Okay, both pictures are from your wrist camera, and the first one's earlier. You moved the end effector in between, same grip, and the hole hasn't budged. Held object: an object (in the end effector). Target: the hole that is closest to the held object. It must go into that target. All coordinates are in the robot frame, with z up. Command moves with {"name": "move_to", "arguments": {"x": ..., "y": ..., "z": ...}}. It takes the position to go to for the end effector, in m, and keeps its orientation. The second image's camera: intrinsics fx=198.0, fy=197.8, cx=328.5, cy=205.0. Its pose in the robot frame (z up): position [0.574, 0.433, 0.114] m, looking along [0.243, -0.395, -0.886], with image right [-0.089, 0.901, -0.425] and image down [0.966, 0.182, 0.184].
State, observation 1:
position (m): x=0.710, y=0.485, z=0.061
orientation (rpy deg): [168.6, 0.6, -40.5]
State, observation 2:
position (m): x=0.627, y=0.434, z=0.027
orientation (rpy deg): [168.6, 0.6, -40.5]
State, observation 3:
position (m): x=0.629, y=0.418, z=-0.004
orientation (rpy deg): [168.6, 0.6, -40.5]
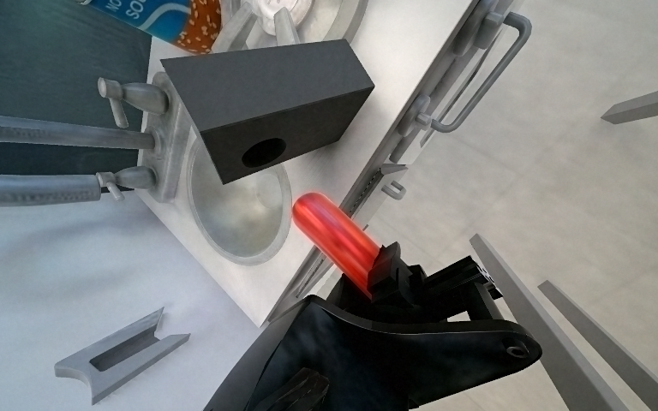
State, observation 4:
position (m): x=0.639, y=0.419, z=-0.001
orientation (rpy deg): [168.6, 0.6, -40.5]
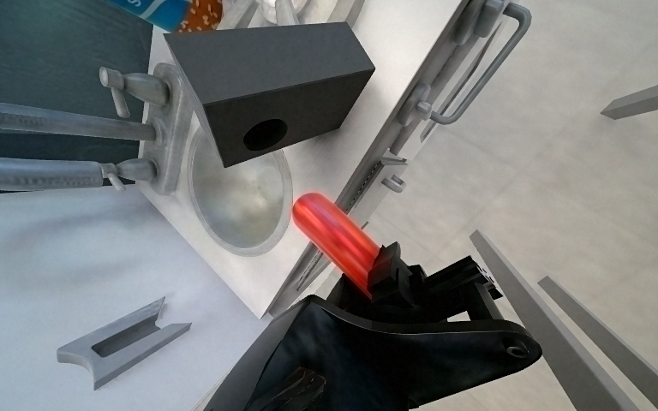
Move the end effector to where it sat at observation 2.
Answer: {"name": "move_to", "arguments": {"x": 0.627, "y": 0.434, "z": 0.027}}
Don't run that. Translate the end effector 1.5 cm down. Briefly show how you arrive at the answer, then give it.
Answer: Now at x=0.639, y=0.419, z=-0.001
Move by x=0.000, y=0.000, z=-0.015
x: 0.639 + 0.000 = 0.639
y: 0.419 + 0.000 = 0.419
z: -0.001 - 0.015 = -0.016
So: {"name": "move_to", "arguments": {"x": 0.639, "y": 0.419, "z": -0.016}}
